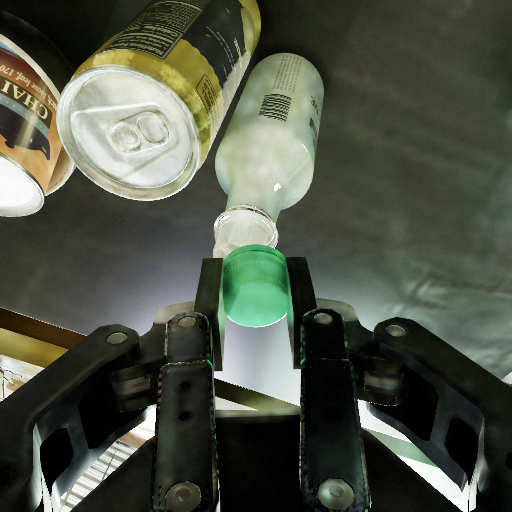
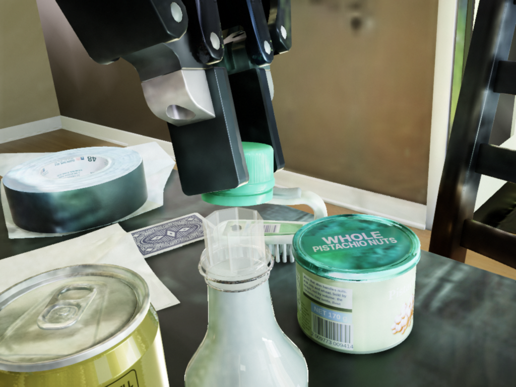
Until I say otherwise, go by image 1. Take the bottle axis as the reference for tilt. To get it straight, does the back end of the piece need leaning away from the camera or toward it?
Away from the camera
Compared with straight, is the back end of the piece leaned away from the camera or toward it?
Toward the camera
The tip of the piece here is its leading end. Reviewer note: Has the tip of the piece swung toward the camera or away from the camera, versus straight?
The tip has swung 3° away from the camera.
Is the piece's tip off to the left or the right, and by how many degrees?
The left, 10°
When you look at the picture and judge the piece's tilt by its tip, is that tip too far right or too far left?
The tip is too far left.
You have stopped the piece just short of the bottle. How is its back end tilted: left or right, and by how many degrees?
Right, 10°
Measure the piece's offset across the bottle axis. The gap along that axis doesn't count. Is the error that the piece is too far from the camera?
No
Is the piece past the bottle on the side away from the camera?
No
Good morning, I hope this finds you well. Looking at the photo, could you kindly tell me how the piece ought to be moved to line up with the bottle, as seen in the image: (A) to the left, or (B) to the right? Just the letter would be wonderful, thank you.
A
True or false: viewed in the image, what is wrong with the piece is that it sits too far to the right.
True
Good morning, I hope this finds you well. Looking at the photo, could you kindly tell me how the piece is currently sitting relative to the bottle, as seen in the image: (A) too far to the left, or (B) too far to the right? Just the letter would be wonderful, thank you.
B
